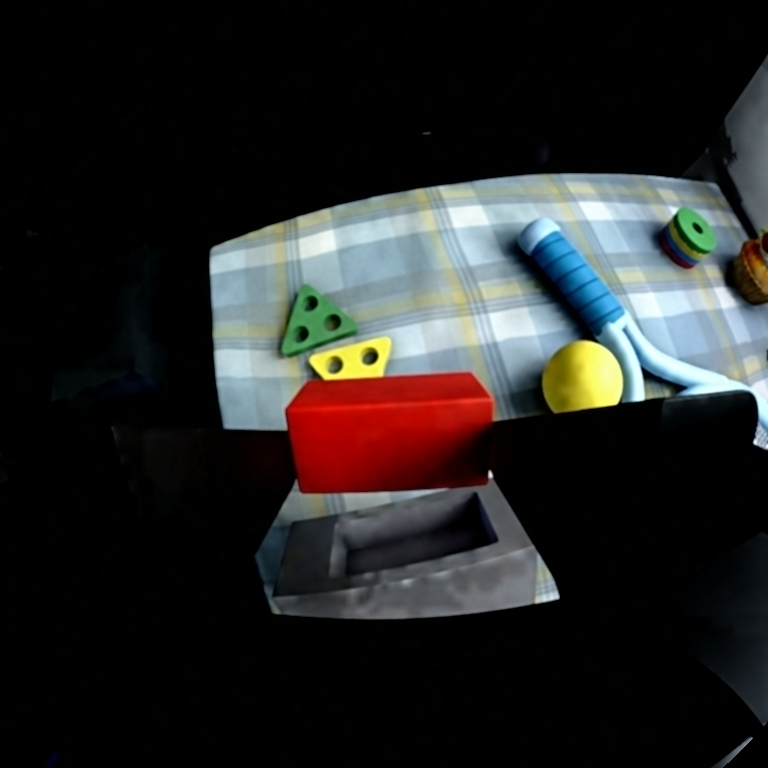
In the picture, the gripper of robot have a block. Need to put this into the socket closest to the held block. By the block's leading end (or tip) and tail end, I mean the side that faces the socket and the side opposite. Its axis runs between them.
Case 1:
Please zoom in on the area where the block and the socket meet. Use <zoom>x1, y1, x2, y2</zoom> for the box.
<zoom>160, 270, 560, 670</zoom>
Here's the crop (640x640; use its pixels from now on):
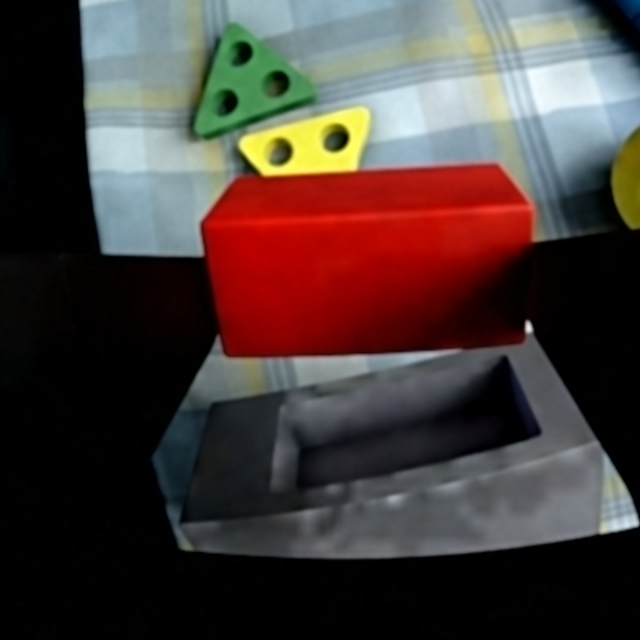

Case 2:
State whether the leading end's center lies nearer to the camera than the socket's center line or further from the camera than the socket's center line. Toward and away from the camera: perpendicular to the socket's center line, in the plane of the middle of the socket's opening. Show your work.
Leading end at [373, 319], socket at [398, 422]
Gap along the axis ≈ 34.1 mm
Pushed straight in, it lands at [405, 432]
Its miss has a component of 11.1 px nearer to the camera
Scale that way ≈ 2.67 px/mm
Offset = 11.1 / 2.67 = 4.2 mm
Answer: Nearer

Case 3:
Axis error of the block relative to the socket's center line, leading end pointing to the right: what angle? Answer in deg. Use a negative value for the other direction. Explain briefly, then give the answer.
Leading end at [373, 319]
20 mm back along its center line: [368, 233]
If it were straight, that would be at [350, 236]
The difference has a component of 18.1 px to the right
At about 5.05 px/mm, that's 18.1 / 5.05 = 3.6 mm
Its tail end leans asin(3.6 / 20) = 10° that way, so its leading end points to the left
Answer: -10

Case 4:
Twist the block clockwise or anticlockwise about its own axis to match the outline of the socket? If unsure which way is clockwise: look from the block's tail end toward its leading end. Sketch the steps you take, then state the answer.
Across its leading end, its midline runs from [237, 323] to [510, 310]
Matched to the socket, that would run from [236, 327] to [509, 306]
So it's rolled about 3° clockwise
Answer: Anticlockwise

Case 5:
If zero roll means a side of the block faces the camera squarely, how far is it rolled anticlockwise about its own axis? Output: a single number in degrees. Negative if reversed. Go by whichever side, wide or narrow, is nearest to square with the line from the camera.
-1
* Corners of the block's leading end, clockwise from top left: [249, 292], [497, 280], [526, 346], [222, 360]
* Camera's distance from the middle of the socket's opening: 14.5 cm
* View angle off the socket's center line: 48°
